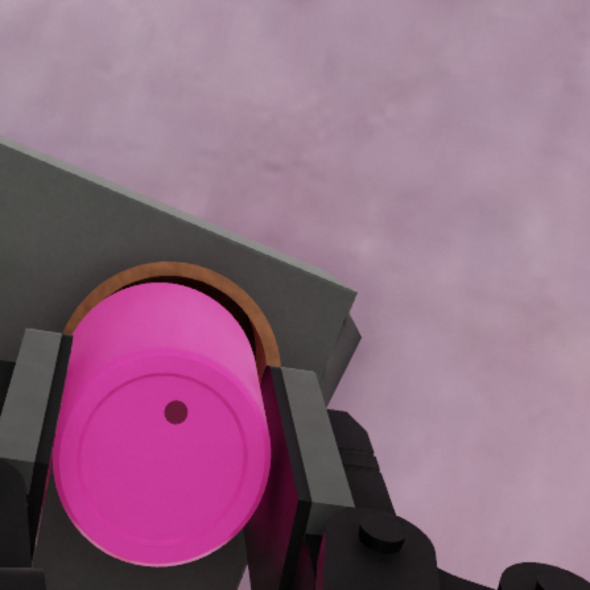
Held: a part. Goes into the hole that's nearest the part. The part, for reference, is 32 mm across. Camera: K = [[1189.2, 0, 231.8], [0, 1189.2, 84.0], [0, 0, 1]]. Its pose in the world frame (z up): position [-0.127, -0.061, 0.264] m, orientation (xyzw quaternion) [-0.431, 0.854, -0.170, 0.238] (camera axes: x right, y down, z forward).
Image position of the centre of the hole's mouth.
(168, 374)
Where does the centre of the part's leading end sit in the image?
(158, 379)
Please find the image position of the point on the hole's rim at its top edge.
(168, 274)
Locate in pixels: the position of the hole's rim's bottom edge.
(168, 475)
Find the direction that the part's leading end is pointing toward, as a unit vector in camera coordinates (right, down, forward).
[-0.09, 0.03, 1.00]
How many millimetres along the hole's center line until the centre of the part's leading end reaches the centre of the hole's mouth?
Hard to tell when looking along the axis: roughly 0 to 18 mm. A look from the side would help.
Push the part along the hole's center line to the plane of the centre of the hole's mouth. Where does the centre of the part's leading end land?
(158, 373)
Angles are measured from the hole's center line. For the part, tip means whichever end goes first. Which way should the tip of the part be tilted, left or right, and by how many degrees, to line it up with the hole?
Right, 2 degrees
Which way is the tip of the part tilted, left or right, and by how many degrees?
Left, 2 degrees
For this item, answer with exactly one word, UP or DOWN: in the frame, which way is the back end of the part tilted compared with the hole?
DOWN
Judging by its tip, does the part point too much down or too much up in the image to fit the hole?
up
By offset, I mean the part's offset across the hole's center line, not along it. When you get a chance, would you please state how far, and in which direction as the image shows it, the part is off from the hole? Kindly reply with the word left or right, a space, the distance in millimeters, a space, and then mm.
left 2 mm
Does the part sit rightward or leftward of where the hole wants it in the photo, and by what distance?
Leftward, 2 mm
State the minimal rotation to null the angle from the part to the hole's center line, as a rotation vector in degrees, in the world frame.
[0, 2, 0]
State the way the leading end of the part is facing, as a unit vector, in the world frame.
[0.58, 0.01, -0.81]
